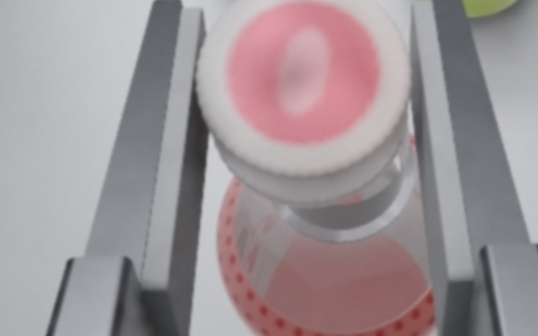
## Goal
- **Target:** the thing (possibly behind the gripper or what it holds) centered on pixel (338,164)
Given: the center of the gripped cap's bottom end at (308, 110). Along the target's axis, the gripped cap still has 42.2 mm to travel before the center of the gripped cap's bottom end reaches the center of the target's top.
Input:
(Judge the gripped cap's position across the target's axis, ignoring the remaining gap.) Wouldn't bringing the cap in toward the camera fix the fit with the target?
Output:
No
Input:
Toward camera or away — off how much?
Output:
5.1 mm toward the camera.
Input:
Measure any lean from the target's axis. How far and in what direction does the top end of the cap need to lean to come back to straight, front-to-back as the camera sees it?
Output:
4° away from the camera
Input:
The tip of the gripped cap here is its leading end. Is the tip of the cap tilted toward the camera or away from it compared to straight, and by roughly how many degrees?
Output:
Away from the camera, 4°
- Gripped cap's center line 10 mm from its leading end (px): (306, 89)
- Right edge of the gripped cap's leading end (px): (407, 103)
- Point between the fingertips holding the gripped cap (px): (309, 42)
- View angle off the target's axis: 18°
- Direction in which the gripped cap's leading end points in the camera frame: [0.01, 0.39, 0.92]
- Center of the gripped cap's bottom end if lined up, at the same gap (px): (335, 78)
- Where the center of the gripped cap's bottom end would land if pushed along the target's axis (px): (317, 191)
